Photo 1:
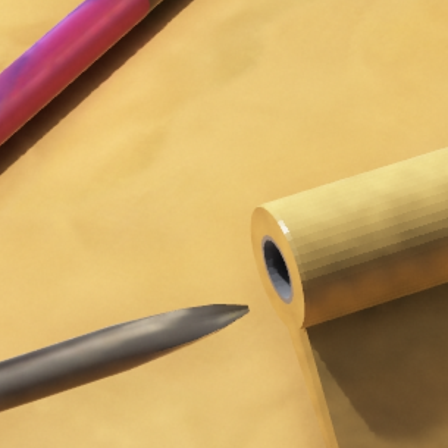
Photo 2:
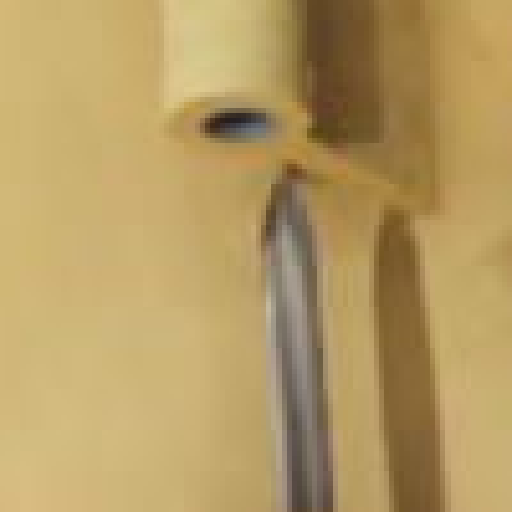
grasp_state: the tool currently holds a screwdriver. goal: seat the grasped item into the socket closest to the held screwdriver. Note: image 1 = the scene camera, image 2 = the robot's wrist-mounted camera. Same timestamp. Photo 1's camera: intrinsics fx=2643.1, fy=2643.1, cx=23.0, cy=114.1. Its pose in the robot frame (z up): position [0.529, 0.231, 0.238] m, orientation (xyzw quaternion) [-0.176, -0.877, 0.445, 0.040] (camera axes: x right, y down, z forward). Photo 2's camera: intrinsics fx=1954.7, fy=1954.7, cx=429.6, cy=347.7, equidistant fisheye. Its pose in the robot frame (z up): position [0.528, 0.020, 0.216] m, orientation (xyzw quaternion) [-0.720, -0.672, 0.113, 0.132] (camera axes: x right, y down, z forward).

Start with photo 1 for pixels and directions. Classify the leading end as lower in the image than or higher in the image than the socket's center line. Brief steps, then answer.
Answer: Leading end at (248, 308), socket at (277, 268)
Gap along the axis ≈ 5.9 mm
Pushed straight in, it lands at (293, 294)
Its miss has a component of 29.5 px toward the bottom of the picture
Scale that way ≈ 8.45 px/mm
Offset = 29.5 / 8.45 = 3.5 mm
Answer: lower

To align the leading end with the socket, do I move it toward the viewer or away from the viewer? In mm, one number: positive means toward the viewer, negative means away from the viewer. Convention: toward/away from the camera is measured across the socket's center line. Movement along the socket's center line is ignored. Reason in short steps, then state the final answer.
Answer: Photo 1: leading end at (248, 308), socket at (277, 268)
Photo 2: leading end at (285, 174), socket at (238, 125)
Let g be the gap along the axis, d the offset away from photo 1's camera, and s the offset downward in photo 1
s ≈ 3.5 mm
In photo 1 it looks 4.7 mm out along the axis: 0.95 g + 0.3 d = 4.7
In photo 2 it looks 4.7 mm across the axis (right is positive): -0.68 d + 0.73 s = 4.7
Solving: g = 5.9 mm, d = -3.2 mm
Answer: -3.2

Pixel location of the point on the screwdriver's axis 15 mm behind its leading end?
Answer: (129, 344)

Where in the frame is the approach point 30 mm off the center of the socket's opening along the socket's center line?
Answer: (42, 342)

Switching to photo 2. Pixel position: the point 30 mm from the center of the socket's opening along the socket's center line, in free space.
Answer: (249, 392)

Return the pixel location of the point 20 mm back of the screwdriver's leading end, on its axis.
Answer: (292, 352)

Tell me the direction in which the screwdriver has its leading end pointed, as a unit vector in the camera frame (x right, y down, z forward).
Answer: [-0.06, -0.94, 0.35]

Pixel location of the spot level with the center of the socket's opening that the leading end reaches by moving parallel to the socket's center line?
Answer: (282, 124)
